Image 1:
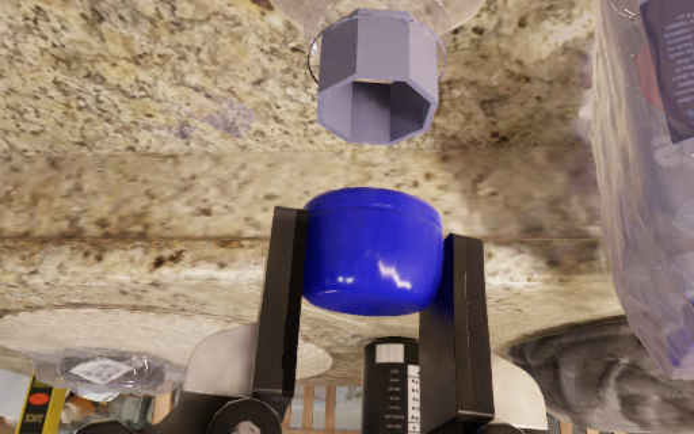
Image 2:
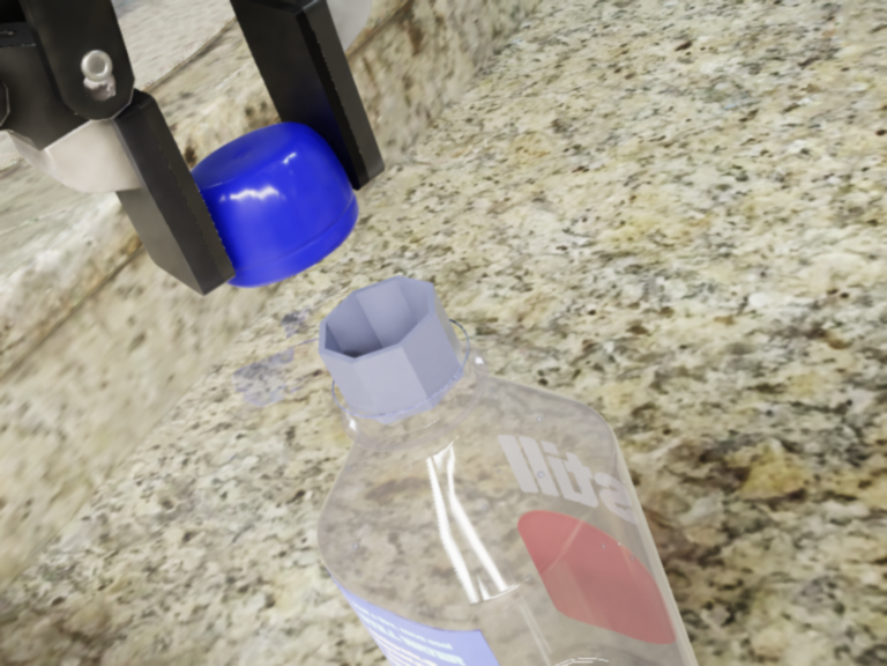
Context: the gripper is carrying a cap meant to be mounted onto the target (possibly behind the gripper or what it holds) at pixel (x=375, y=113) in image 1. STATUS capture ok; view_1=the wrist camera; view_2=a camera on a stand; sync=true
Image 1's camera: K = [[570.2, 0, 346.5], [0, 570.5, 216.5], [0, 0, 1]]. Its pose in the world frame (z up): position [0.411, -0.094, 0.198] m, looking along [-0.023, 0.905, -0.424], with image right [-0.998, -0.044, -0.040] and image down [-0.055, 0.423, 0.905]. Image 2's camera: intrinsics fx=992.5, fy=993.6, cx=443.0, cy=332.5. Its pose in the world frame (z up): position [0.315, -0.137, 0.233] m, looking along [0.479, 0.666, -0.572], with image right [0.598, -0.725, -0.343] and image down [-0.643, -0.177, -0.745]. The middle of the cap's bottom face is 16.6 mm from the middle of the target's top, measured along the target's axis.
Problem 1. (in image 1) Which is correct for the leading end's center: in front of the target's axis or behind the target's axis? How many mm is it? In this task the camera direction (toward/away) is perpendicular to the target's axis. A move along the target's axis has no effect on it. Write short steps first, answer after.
Image 1: leading end at (371, 214), target at (375, 113)
Image 2: leading end at (291, 244), target at (375, 317)
Let g be the gap along the axis, d the offset away from image 1's camera, and s the offset to the right in image 1
s ≈ -0.4 mm
In image 1 it looks 22.1 mm out along the axis: 0.81 g + 0.58 d = 22.1
In image 2 it looks -8.5 mm across the axis (right is positive): -0.59 d - 0.81 s = -8.5
Solving: g = 16.6 mm, d = 15.0 mm
Answer: 15.0 mm behind
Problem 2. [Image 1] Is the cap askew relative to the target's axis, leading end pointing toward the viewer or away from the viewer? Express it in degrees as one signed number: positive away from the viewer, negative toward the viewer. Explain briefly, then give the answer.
If it were straight, the cap would be seen about 65° from end-on
It's seen about 69° from end-on
Its tail end leans 69 - 65 = 4° away from the viewer, so its leading end points toward the viewer
Answer: -4
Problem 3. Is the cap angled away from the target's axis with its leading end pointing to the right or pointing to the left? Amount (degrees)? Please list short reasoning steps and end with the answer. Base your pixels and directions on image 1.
Leading end at (371, 214)
20 mm back along its center line: (365, 302)
If it were straight, that would be at (369, 301)
The difference has a component of 3.7 px to the left
At about 4.79 px/mm, that's 3.7 / 4.79 = 0.8 mm
Its tail end leans asin(0.8 / 20) = 2° that way, so its leading end points to the right
Answer: 2° right
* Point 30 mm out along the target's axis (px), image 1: (372, 244)
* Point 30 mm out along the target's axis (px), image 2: (312, 192)
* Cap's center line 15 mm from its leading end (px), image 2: (255, 179)
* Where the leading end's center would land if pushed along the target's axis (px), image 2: (325, 307)
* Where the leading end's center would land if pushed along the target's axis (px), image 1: (372, 150)
